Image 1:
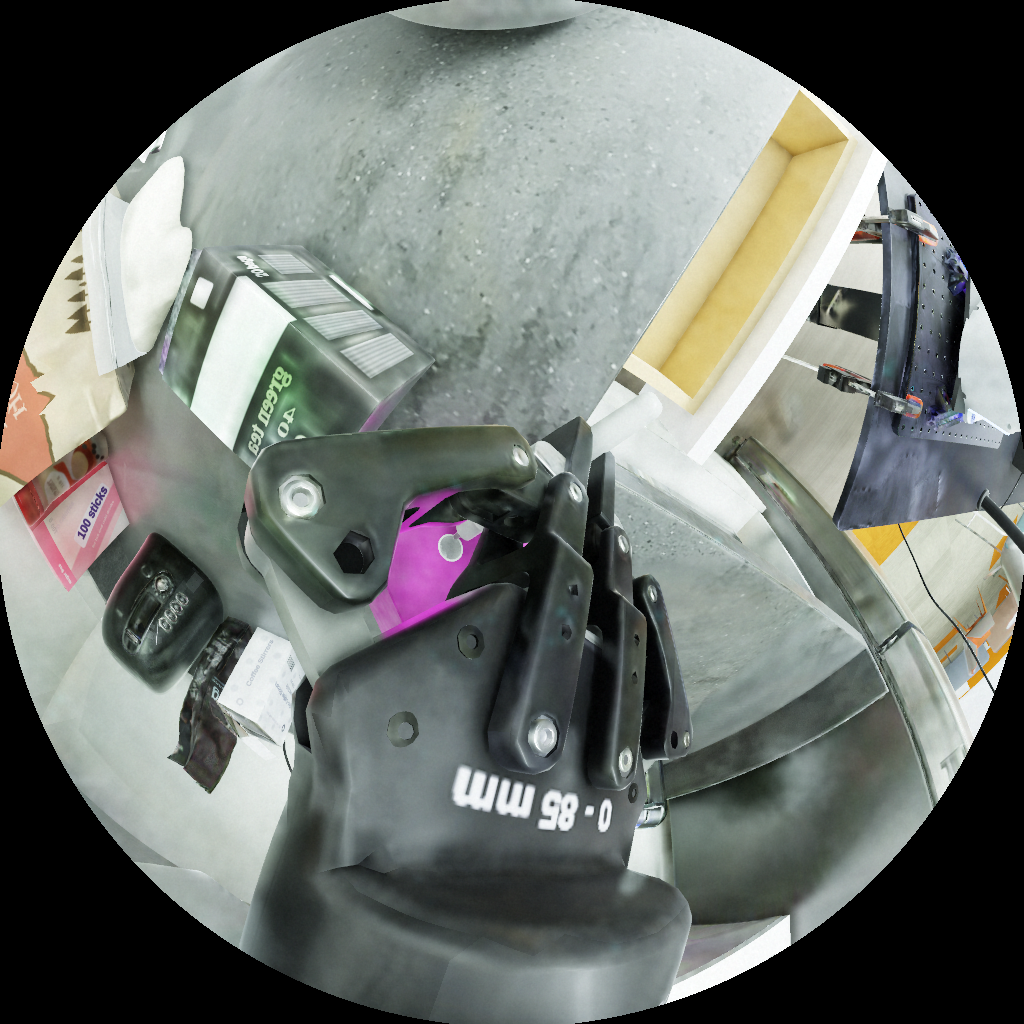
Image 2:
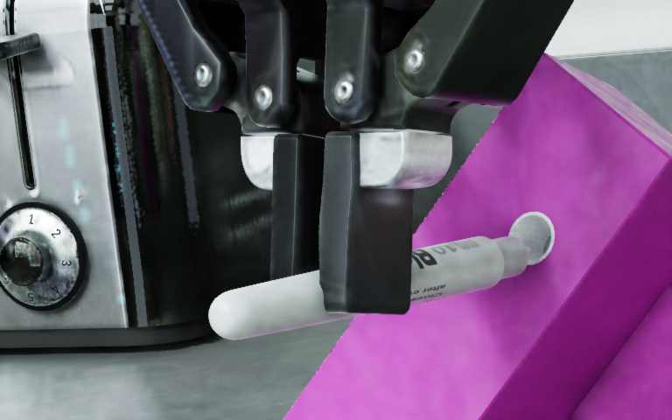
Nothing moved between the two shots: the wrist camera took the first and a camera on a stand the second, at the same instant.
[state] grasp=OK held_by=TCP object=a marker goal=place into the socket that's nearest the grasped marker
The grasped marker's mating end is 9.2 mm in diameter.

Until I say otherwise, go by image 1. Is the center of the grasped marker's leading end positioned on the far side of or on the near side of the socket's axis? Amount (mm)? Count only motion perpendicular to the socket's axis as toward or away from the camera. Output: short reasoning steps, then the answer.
Image 1: leading end at [454, 538], socket at [450, 547]
Image 2: leading end at [529, 252], socket at [531, 238]
Let g be the gap along the axis, d the offset away from image 1's camera, and s the offset downward in image 1
s ≈ -3.2 mm
In image 1 it looks 3.2 mm out along the axis: 0.53 g + 0.85 d + 0.02 s = 3.2
In image 2 it looks 3.2 mm across the axis (down is positive): 0.97 d - 0.26 s = 3.2
Solving: g = 2.2 mm, d = 2.4 mm
Answer: far side, 2.4 mm

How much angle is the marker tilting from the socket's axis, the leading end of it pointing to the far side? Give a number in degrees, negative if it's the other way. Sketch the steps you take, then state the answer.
Leading end at [454, 538]
50 mm back along its center line: [539, 479]
If it were straight, that would be at [525, 501]
The difference has a component of 27.3 px to the far side
At about 1.85 px/mm, that's 27.3 / 1.85 = 14.8 mm
Its rear end leans asin(14.8 / 50) = 17° that way, so its leading end points to the near side
Answer: -17
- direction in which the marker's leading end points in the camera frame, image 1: [-0.73, 0.48, 0.48]
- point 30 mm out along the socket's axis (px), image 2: [459, 212]
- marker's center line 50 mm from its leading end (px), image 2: [391, 281]
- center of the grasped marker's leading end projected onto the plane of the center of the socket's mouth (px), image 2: [534, 254]
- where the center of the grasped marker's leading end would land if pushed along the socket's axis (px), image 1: [451, 539]
